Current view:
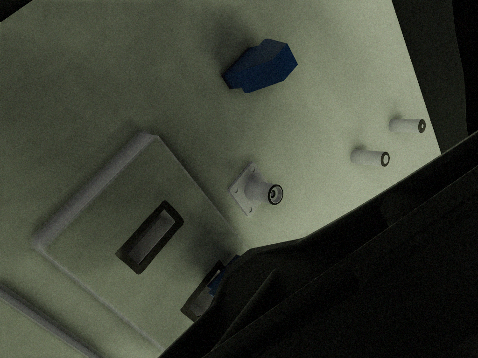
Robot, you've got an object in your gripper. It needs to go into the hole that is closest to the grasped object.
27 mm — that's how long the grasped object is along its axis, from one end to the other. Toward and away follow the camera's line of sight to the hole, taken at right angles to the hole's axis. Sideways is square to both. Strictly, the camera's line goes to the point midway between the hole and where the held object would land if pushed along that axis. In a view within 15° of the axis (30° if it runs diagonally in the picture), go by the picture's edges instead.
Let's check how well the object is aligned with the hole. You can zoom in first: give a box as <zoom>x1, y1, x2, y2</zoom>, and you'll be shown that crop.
<zoom>150, 230, 270, 350</zoom>
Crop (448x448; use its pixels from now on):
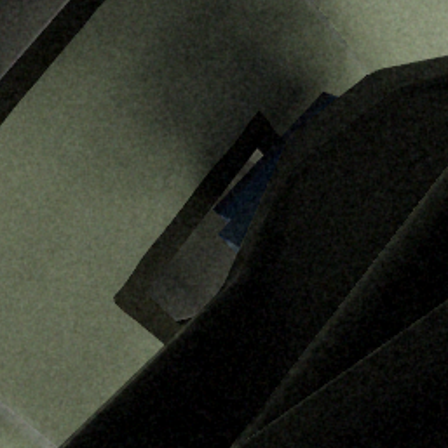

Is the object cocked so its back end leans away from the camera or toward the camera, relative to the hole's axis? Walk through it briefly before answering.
If it were straight, the object would be seen about 43° from end-on
It's seen about 24° from end-on
Its back end leans 43 - 24 = 19° toward the camera, so its leading end points away from the camera
Final answer: toward

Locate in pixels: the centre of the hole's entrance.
(228, 244)

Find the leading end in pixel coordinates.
(294, 176)

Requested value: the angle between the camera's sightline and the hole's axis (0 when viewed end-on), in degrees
42°

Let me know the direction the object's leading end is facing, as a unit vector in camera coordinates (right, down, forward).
[-0.39, 0.05, 0.92]

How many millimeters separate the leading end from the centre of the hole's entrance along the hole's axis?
4.5 mm

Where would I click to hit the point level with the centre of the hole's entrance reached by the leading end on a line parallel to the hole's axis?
(267, 163)
